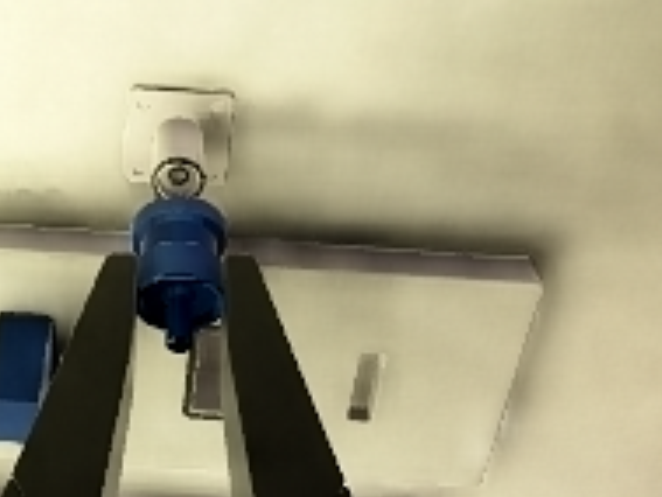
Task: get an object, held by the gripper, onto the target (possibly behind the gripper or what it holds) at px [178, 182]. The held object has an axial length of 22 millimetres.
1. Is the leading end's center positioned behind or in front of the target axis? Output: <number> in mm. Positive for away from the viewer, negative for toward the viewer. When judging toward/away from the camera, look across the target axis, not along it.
2.2
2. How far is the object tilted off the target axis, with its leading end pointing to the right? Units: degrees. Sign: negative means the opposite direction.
0
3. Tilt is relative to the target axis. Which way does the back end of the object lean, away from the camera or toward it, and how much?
Away from the camera, 16 degrees.
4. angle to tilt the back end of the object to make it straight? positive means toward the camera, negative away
+16°
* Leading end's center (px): [179, 227]
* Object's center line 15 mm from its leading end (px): [179, 306]
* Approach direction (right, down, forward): [0.02, -0.51, 0.86]
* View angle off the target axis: 28 deg
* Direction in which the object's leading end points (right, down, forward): [0.01, -0.72, 0.69]
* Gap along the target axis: 10.1 mm
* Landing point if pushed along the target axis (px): [178, 194]
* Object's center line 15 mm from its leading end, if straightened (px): [179, 284]
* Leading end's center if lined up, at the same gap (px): [178, 214]
